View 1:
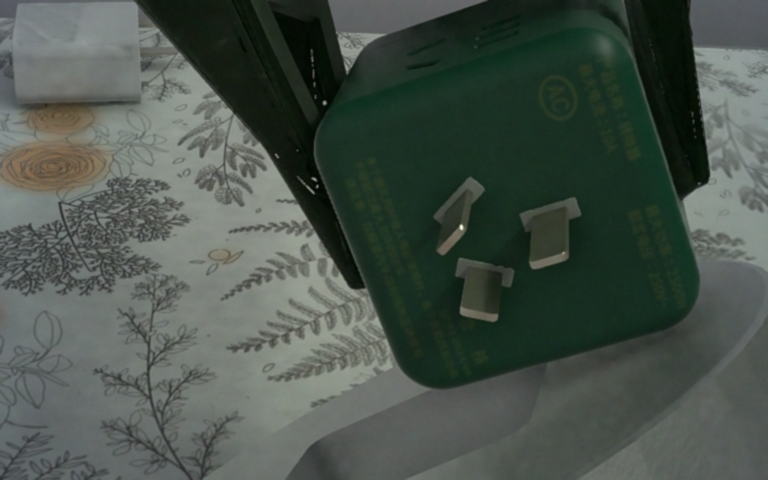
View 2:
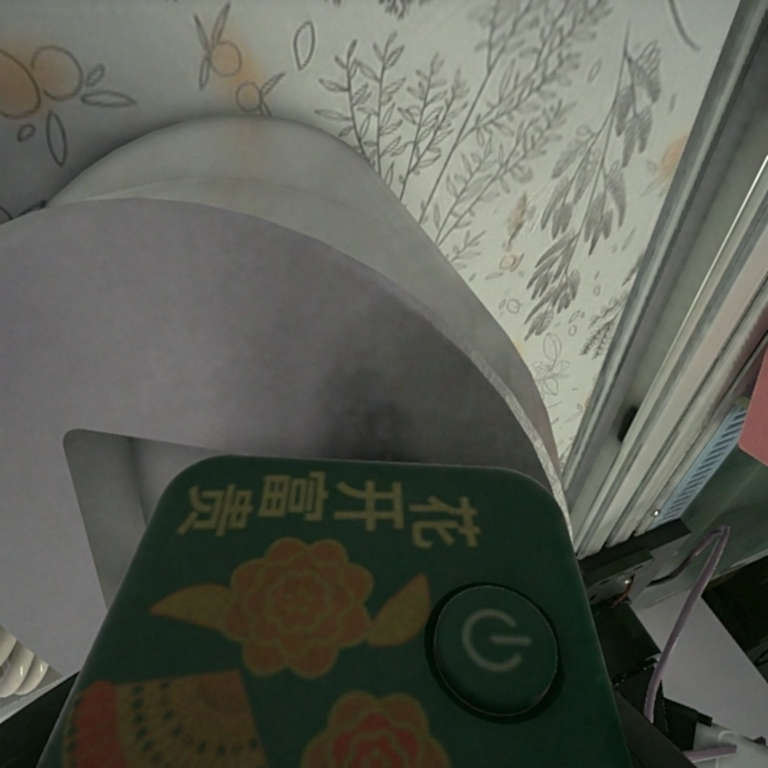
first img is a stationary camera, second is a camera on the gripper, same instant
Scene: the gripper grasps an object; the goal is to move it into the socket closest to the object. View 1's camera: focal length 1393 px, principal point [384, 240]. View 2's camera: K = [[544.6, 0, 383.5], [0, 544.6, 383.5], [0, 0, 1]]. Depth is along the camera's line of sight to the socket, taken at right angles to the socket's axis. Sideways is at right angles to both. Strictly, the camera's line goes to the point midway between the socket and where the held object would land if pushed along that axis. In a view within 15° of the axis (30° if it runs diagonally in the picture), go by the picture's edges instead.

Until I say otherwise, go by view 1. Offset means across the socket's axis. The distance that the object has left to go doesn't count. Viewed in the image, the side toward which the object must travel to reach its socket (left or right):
Left
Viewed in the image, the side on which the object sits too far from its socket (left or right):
Right
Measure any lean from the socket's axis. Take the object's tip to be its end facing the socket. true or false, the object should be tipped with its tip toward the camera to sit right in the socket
true
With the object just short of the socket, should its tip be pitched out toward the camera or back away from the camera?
Out toward the camera
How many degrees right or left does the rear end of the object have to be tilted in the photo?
5° left.
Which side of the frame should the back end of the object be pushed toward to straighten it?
Left
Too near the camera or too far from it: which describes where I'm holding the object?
Too far from it.
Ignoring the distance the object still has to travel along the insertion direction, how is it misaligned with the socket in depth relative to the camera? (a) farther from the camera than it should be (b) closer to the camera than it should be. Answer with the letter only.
a
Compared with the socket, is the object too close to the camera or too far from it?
Too far
